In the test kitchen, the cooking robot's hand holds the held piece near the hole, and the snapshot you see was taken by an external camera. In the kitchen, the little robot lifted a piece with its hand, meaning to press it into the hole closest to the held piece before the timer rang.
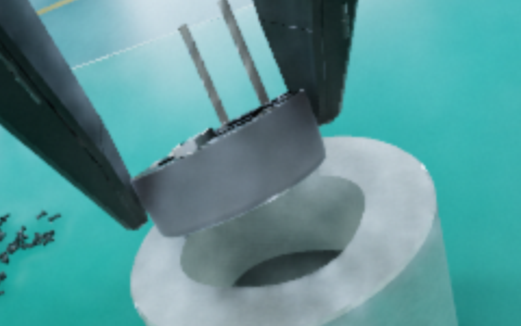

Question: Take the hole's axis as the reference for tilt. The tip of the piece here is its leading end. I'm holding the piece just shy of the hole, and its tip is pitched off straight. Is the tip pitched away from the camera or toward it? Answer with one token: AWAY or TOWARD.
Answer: TOWARD
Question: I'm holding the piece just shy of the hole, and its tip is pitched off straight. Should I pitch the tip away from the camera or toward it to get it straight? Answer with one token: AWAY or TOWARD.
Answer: AWAY
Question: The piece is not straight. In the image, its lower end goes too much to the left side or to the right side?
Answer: right
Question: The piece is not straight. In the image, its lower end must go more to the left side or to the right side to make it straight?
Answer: left
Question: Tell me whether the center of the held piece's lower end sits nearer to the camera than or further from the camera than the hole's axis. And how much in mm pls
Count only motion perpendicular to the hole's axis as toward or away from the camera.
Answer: 2.4 mm further
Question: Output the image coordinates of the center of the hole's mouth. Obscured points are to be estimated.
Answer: [268, 228]
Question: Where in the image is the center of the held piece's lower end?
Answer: [242, 199]
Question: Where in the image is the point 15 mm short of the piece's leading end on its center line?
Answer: [199, 105]
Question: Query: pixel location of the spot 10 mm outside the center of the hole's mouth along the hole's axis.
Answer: [247, 174]
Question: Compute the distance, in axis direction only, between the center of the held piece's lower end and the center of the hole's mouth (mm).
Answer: 5.1
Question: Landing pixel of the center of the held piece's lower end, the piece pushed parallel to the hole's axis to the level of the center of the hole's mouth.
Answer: [253, 225]
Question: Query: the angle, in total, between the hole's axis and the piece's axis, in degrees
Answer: 23
